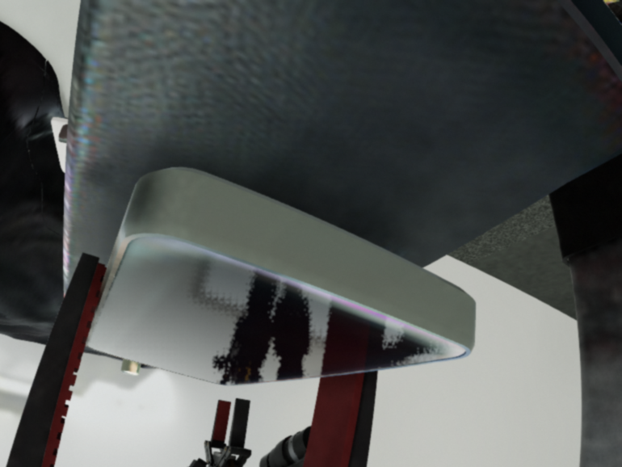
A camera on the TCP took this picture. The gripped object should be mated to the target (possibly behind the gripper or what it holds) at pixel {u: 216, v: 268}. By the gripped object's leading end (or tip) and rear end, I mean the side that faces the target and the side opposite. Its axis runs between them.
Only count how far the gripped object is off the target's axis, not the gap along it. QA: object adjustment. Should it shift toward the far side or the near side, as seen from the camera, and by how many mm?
Far side, 11.6 mm
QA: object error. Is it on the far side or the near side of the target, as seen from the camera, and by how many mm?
Near side, 11.6 mm
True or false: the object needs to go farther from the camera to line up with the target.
True
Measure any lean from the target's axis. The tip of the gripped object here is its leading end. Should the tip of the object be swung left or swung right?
It should be swung left.
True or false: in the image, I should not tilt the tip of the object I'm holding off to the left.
False
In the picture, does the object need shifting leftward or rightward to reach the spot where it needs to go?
It needs shifting leftward.
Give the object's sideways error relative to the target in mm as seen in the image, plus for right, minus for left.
+2.2 mm
